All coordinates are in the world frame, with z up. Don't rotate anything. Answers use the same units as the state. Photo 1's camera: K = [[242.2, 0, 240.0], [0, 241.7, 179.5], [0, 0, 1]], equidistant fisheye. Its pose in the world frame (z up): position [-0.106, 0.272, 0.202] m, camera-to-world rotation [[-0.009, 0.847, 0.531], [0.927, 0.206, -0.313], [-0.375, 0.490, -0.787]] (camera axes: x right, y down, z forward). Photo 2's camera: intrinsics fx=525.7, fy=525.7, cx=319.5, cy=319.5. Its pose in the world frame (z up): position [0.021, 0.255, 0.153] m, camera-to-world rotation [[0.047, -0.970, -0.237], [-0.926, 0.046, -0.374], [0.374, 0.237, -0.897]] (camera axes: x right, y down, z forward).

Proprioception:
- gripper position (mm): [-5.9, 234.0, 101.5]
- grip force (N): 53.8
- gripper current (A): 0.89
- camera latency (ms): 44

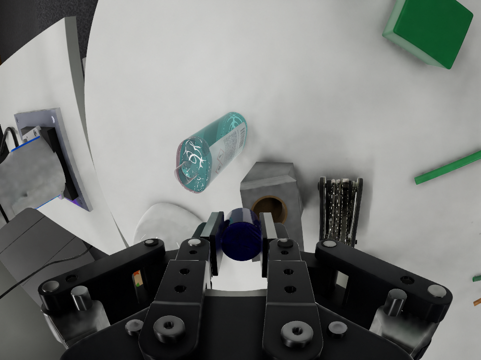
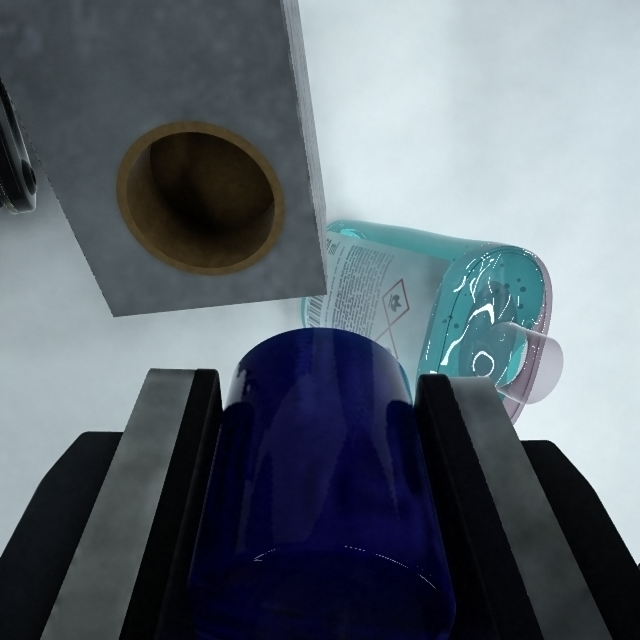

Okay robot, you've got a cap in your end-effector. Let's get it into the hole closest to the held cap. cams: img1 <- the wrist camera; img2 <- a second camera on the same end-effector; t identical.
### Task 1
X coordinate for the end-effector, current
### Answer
-5.9 mm
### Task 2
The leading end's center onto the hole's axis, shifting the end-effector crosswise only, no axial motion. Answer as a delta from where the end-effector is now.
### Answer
[4.0, 20.7, -6.0]
